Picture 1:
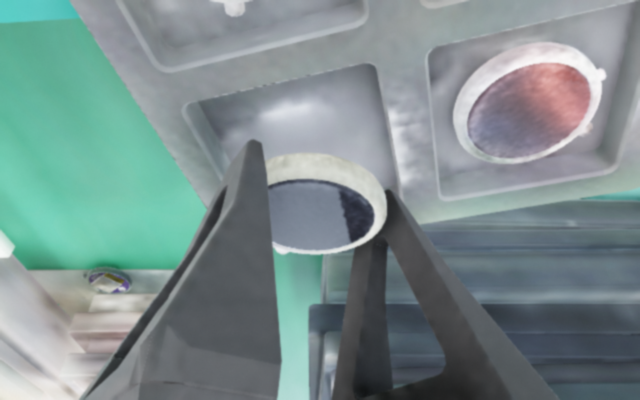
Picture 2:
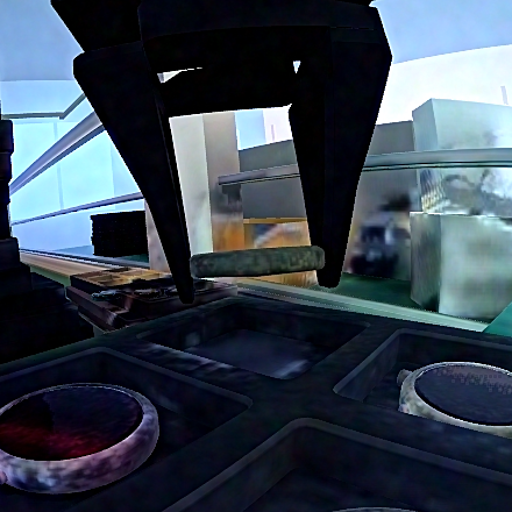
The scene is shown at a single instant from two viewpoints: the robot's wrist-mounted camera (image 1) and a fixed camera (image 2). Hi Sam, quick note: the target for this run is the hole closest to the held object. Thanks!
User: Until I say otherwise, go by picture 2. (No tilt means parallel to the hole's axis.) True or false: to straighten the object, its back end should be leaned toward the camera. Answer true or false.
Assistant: true
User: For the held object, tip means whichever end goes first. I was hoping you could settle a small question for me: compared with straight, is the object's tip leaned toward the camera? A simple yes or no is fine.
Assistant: Yes
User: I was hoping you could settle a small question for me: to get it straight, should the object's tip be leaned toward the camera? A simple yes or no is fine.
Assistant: No
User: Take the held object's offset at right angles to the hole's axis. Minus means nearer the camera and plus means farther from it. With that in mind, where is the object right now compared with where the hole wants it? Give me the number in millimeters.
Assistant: -5.3 mm
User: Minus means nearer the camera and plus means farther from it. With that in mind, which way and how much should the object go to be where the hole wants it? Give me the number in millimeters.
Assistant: +5.3 mm
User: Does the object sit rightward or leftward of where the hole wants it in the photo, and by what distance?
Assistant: Rightward, 0.8 mm
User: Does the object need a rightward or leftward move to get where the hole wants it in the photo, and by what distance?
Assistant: Leftward, 0.8 mm
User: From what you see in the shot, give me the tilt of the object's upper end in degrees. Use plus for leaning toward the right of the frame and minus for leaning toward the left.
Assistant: -2°
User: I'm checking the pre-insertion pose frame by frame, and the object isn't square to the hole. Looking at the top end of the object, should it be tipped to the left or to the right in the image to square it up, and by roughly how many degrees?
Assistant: To the right, about 2°
